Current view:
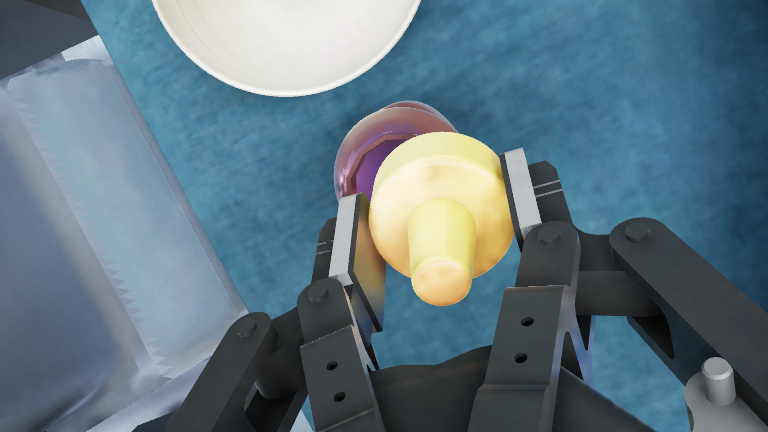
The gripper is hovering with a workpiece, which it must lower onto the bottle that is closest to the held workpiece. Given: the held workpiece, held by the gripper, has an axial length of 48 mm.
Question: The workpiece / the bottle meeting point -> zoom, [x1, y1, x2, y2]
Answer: [210, 52, 590, 432]
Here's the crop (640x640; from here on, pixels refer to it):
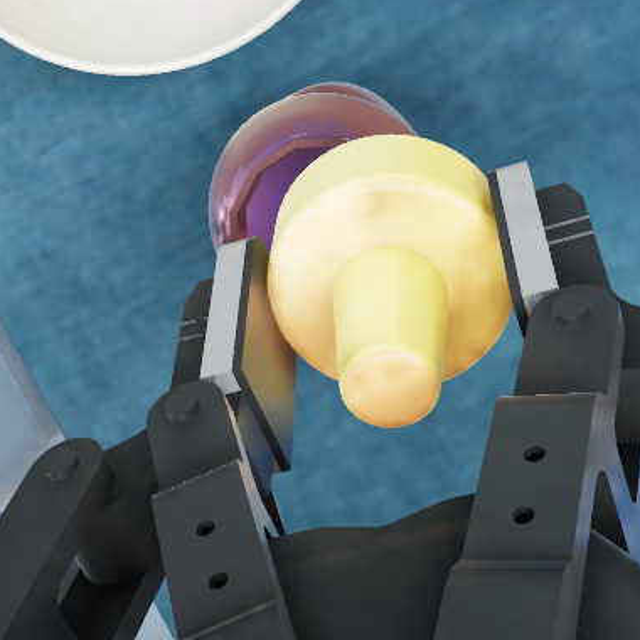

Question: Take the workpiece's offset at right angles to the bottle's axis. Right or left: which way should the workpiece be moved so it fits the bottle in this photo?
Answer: left

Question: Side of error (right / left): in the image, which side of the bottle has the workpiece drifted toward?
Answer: Right

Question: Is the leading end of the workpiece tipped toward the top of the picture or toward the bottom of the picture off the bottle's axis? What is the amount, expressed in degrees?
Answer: 23° up

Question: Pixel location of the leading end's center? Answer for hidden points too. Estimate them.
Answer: (391, 238)

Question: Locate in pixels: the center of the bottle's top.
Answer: (322, 232)

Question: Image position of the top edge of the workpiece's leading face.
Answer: (392, 131)

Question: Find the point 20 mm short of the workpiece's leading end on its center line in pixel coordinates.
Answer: (390, 294)

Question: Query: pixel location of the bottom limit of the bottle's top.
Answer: (321, 325)

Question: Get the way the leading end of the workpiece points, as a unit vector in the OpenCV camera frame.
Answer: [0.07, -0.49, 0.87]

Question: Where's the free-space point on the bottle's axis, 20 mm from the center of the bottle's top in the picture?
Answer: (315, 241)

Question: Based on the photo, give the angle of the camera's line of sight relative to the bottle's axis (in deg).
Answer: 6

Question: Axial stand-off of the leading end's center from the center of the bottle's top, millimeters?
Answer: Hard to tell from nearly end-on: probably 0 to 23 mm. A look from the side would help.

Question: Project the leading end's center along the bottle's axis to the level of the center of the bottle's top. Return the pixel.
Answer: (391, 233)

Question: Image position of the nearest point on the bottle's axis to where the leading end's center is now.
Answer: (318, 236)
